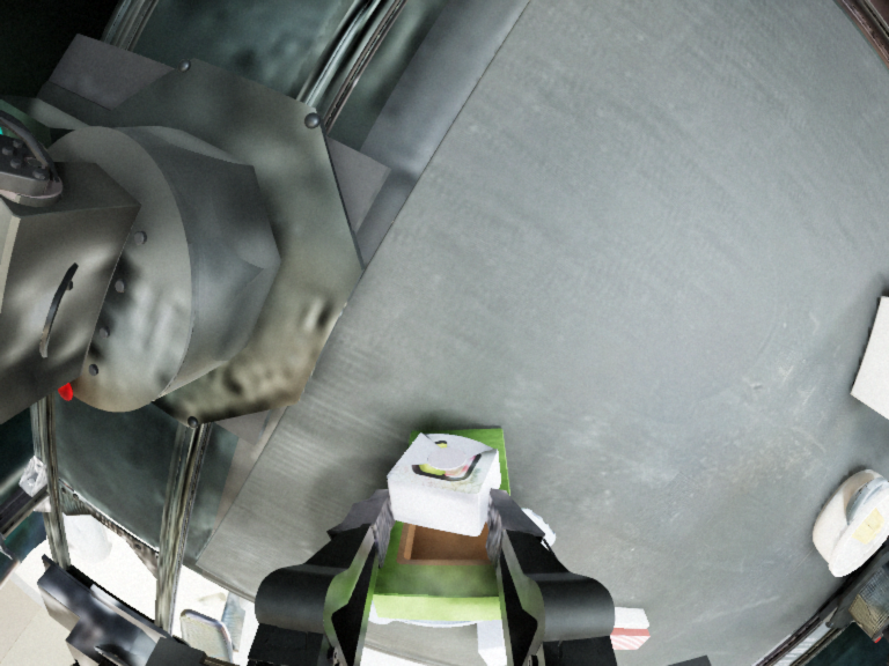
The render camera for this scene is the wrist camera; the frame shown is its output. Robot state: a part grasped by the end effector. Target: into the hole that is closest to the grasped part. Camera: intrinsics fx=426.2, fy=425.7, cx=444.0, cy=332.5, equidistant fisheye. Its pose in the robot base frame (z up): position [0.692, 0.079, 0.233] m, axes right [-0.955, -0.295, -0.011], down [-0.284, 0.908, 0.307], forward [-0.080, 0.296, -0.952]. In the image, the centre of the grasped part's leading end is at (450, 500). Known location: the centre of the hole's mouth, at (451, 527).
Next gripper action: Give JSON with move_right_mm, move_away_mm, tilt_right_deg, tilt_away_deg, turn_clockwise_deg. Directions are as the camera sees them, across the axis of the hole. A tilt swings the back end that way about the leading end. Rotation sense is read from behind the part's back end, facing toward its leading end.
{"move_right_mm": -0.2, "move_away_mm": -0.2, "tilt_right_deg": 0, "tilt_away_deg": 0, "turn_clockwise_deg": -16}

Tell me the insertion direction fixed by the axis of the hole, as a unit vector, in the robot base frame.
[-0.35, 0.94, 0.00]

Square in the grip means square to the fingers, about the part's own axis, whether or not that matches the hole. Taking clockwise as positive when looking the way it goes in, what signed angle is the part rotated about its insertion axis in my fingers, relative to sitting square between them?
19°

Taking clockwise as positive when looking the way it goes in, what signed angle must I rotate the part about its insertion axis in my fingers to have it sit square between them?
-19°

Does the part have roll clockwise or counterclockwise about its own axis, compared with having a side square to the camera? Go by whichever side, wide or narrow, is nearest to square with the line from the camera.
Clockwise

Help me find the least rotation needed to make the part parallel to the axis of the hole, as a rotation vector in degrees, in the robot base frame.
[0, 0, 0]

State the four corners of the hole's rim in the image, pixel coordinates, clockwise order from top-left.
(414, 499), (492, 498), (496, 559), (403, 559)

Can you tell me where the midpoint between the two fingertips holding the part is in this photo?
(440, 500)

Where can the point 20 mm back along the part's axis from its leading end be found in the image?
(447, 462)

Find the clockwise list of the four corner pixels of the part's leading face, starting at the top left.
(426, 468), (502, 479), (479, 538), (391, 520)

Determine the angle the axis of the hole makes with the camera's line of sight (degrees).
46°

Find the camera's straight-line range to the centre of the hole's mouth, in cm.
19.9 cm

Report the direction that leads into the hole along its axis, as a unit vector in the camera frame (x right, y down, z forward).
[0.06, 0.95, 0.31]

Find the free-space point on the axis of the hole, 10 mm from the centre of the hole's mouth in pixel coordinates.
(450, 511)

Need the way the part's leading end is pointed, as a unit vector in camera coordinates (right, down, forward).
[0.06, 0.95, 0.30]

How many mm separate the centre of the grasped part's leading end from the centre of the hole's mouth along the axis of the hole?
16.7 mm

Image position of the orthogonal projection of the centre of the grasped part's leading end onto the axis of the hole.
(449, 500)

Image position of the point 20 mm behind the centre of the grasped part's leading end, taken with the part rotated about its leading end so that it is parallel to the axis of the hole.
(447, 463)

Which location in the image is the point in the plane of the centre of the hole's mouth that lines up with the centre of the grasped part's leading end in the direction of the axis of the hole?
(451, 527)
